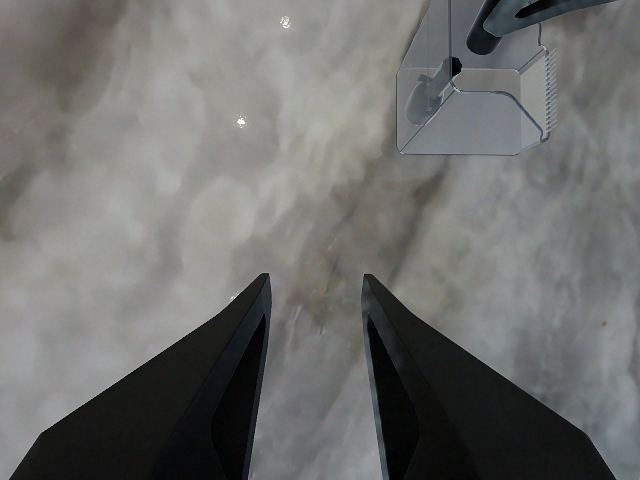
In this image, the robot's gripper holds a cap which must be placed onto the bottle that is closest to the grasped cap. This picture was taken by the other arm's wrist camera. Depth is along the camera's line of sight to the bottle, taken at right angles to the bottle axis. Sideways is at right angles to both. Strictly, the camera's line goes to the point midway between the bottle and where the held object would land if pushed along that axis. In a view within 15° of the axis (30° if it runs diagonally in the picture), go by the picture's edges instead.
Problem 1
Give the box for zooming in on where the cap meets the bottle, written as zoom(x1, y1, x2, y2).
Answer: zoom(440, 0, 540, 100)
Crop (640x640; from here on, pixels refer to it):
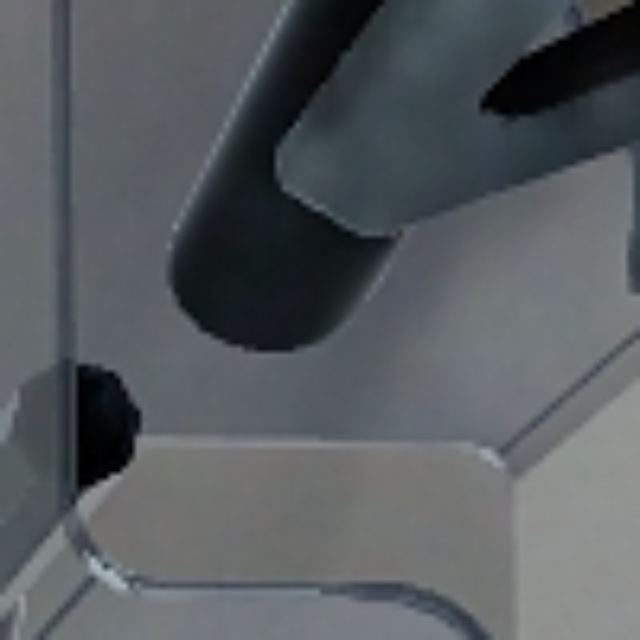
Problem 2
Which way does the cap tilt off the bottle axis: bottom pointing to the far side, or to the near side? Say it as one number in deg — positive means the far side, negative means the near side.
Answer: -3.7
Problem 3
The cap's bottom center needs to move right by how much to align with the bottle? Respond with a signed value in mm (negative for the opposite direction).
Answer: -6.0
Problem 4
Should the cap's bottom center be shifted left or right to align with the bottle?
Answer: left
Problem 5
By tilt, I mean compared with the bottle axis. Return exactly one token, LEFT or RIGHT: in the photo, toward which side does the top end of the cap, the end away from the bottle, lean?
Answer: LEFT
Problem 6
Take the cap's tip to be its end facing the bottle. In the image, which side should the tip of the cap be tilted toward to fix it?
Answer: Left
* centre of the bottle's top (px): (76, 424)
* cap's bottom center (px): (269, 265)
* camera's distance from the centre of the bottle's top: 28.8 cm
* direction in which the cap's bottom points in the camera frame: [0.08, 0.18, 0.98]
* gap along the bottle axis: 32.2 mm
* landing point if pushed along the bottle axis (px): (122, 447)
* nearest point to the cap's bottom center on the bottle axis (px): (216, 239)
